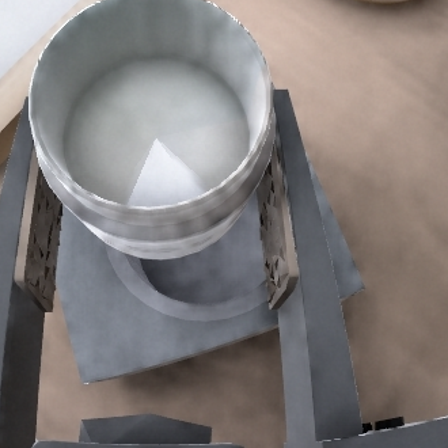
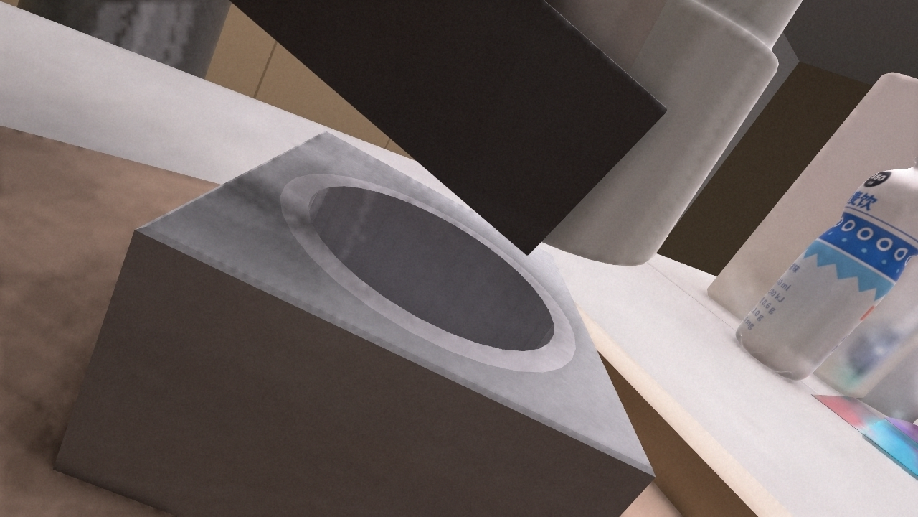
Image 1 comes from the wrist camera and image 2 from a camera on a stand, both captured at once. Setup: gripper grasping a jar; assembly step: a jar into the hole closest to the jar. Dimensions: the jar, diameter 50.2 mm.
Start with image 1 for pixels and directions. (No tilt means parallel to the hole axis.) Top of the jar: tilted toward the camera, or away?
Toward
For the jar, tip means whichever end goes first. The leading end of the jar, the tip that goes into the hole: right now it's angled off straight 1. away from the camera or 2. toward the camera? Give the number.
1
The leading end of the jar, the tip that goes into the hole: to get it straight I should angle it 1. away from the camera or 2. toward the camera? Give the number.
2
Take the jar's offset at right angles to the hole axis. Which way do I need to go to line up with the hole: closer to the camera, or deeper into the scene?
Closer to the camera.
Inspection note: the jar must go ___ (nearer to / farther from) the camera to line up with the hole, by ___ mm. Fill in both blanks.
Nearer to, 12 mm
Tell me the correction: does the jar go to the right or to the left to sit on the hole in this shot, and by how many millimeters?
To the right, 7 millimeters
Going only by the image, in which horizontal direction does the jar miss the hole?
Leftward
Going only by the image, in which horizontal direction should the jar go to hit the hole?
Rightward
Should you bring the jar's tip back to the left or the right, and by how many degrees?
The right, 5°
